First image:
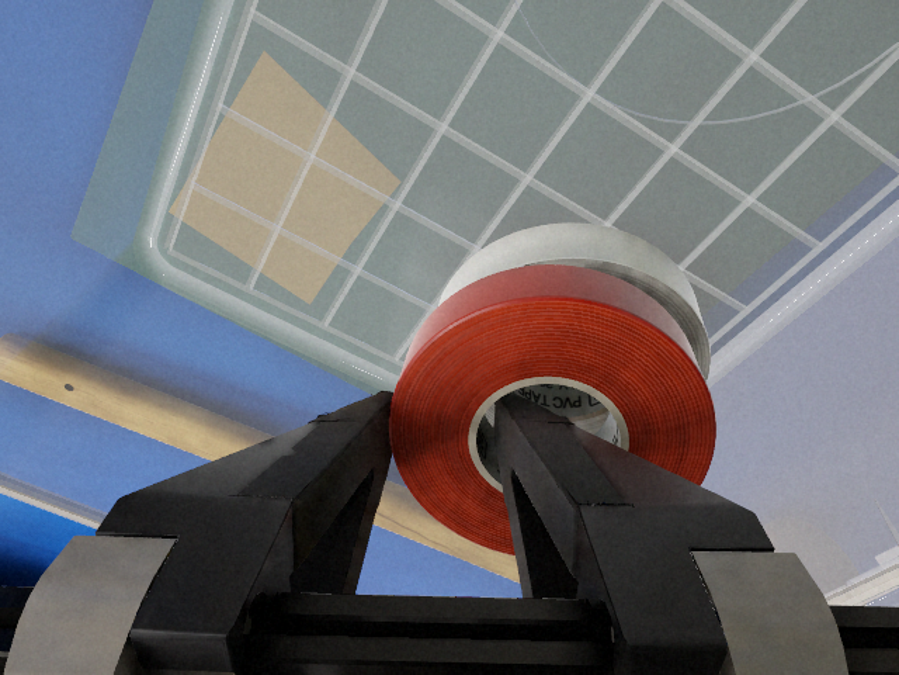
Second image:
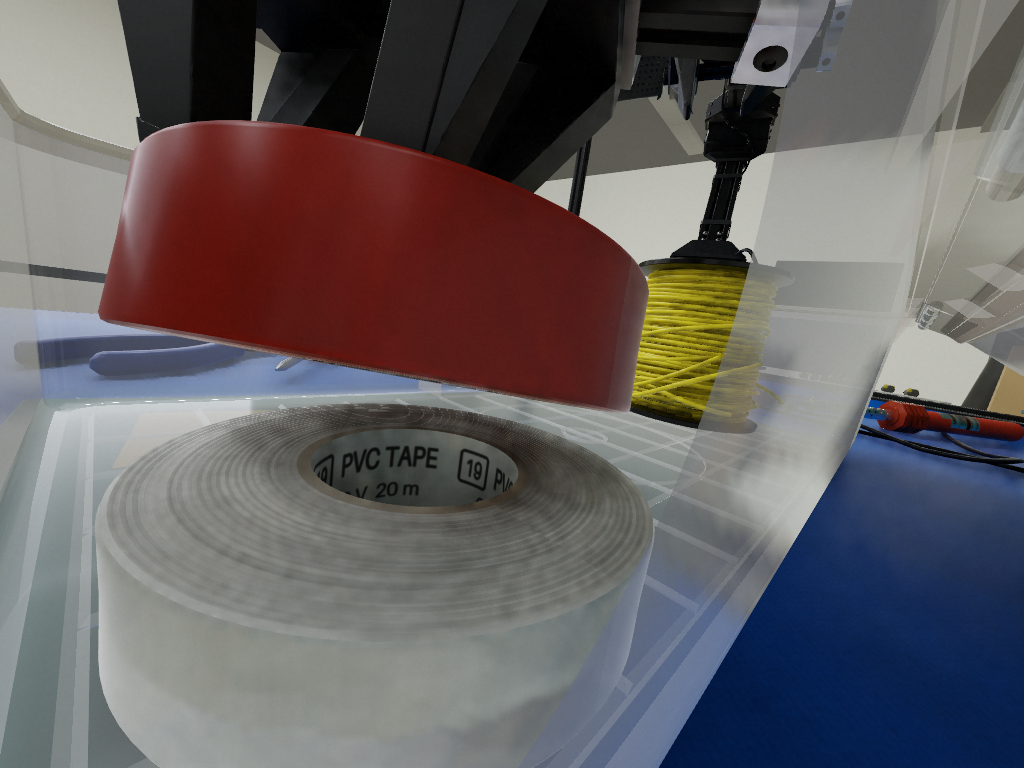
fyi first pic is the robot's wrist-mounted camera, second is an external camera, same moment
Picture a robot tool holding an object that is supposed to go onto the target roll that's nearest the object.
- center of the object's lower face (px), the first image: [546, 399]
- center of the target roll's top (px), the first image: [565, 375]
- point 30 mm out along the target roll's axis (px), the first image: [570, 464]
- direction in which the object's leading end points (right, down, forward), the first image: [0.11, -0.47, 0.87]
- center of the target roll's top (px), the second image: [420, 458]
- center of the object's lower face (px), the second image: [406, 377]
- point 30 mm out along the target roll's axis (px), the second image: [442, 270]
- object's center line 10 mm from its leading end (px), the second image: [416, 318]
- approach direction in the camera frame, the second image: [-0.14, 0.98, 0.16]
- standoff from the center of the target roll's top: 12.3 mm
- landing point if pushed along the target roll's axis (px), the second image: [399, 446]
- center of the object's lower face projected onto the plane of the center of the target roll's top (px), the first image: [545, 366]
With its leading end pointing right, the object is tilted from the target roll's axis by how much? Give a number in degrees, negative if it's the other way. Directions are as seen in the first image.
0
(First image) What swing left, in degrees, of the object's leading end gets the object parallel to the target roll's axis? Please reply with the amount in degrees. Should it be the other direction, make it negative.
0
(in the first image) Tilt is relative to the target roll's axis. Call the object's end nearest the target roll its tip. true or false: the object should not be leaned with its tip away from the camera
true
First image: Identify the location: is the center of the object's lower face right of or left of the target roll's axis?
left
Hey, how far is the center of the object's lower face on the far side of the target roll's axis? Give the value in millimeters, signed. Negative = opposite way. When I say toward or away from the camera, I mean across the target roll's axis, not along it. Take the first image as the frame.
-3.5
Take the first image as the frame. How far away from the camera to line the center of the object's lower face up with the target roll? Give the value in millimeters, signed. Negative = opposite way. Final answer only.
+3.5
